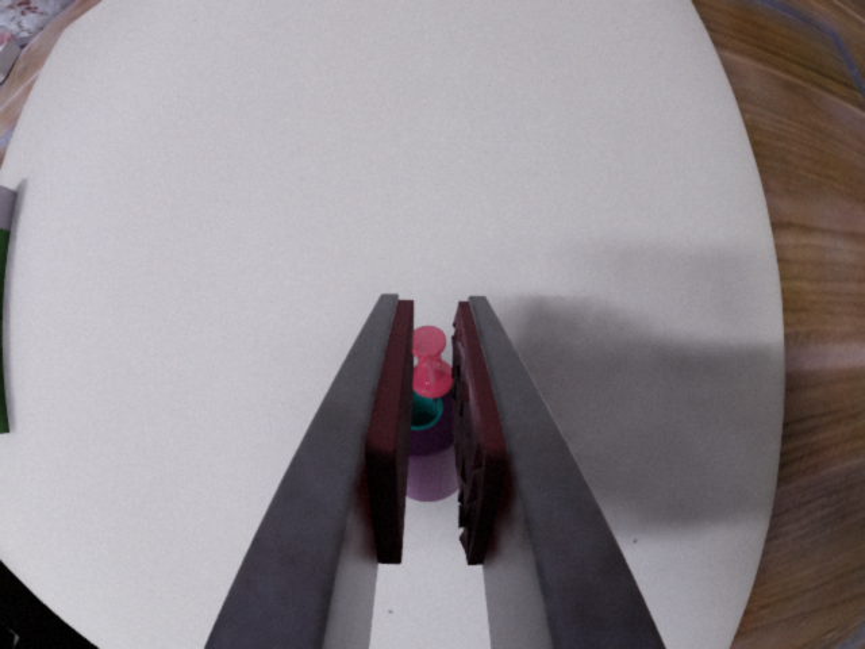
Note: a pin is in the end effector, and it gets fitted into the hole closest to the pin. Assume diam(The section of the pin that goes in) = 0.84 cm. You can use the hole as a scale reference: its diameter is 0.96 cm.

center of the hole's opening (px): (418, 408)
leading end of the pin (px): (436, 405)
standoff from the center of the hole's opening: 1.3 mm
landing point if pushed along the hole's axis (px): (436, 408)

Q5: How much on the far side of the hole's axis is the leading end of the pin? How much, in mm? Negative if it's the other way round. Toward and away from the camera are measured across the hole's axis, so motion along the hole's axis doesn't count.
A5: -0.8

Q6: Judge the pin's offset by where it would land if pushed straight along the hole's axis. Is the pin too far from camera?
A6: No

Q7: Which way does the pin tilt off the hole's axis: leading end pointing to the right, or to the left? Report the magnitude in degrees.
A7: 1° right
